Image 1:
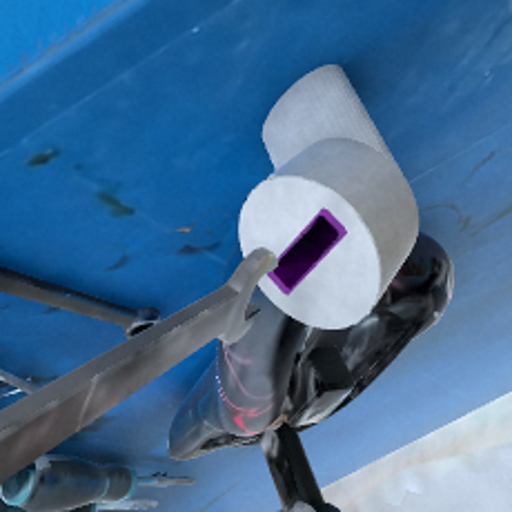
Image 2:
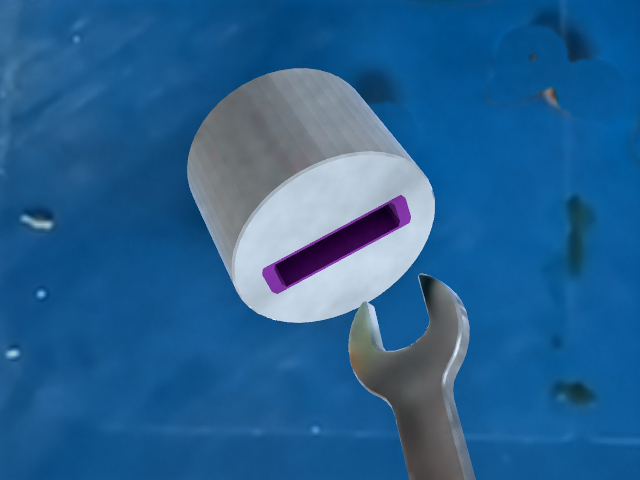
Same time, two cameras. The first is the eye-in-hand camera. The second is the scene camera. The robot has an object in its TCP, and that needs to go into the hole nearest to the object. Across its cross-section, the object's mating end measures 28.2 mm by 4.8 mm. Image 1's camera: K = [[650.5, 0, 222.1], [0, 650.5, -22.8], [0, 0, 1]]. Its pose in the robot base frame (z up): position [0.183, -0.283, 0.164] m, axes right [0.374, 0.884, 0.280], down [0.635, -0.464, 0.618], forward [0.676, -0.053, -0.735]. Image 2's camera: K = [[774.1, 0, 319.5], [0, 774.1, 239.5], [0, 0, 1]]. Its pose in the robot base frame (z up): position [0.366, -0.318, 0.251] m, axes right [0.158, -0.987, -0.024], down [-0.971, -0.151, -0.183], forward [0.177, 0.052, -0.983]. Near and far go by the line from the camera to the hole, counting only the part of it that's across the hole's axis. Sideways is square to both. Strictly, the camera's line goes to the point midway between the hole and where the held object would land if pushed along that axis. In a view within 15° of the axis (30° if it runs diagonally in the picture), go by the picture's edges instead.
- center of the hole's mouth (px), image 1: (304,253)
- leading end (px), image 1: (263,284)
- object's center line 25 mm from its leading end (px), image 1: (226,307)
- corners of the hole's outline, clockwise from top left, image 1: (321,213), (341,235), (289,290), (270,269)
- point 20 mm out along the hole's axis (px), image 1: (275,284)
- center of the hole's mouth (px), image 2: (338,245)
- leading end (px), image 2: (395,290)
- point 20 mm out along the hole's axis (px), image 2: (374,303)
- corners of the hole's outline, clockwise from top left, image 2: (272,266), (393,201), (401,224), (284,288)
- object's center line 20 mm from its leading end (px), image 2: (414,369)
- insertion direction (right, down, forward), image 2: [-0.39, -0.64, 0.67]
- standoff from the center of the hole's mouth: 17.7 mm
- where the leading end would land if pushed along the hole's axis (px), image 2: (362,240)
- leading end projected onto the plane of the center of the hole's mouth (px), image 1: (290,256)
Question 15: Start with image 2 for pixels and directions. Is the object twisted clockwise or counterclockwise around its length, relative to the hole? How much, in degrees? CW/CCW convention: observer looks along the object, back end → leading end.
21 degrees counterclockwise
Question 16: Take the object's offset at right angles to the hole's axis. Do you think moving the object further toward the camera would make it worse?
No
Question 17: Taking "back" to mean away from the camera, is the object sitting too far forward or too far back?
too far back
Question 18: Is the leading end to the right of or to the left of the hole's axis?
right
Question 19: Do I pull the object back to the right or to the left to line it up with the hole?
left
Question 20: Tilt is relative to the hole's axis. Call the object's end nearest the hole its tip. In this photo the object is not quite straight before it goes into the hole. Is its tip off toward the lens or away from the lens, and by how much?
Toward the lens, 5°
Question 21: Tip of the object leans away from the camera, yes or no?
No
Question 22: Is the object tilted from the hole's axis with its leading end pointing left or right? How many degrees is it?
17 degrees right
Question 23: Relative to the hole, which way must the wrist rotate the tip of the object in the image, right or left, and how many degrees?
Left, 17 degrees
